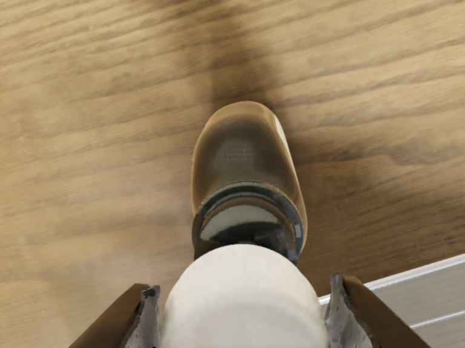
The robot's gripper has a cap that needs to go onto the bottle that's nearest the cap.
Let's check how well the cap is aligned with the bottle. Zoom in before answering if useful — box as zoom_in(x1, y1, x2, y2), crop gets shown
zoom_in(120, 138, 330, 348)
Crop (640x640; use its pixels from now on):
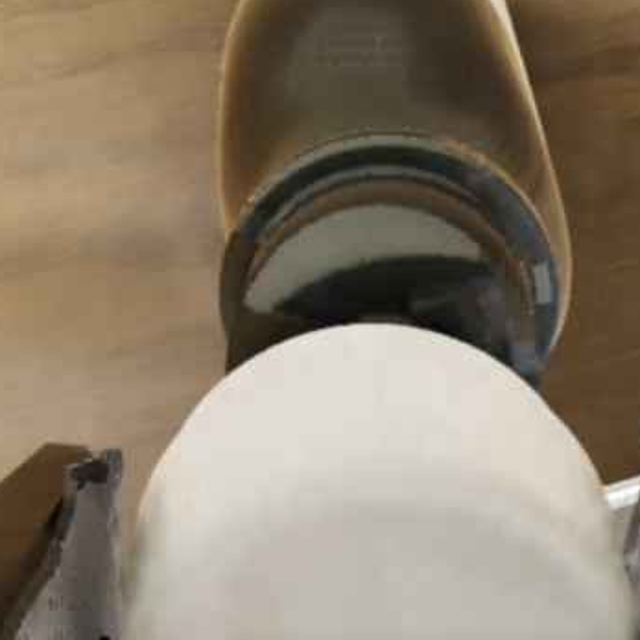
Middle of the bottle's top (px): [381, 373]
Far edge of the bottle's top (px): [370, 515]
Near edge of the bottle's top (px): [393, 224]
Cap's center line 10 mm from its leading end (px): [376, 601]
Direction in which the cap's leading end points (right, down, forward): [-0.01, -0.21, 0.98]
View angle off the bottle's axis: 25°
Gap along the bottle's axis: 15.6 mm
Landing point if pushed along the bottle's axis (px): [379, 419]

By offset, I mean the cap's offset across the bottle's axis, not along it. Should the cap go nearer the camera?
Yes

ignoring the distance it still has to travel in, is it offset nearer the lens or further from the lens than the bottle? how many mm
further from the lens, 3.8 mm

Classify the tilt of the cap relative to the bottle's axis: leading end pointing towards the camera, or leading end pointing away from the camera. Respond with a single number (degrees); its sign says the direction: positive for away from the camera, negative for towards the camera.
3

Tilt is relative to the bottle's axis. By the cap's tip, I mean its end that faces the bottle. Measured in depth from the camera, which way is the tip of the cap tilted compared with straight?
Away from the camera

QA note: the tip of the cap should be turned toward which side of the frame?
Right
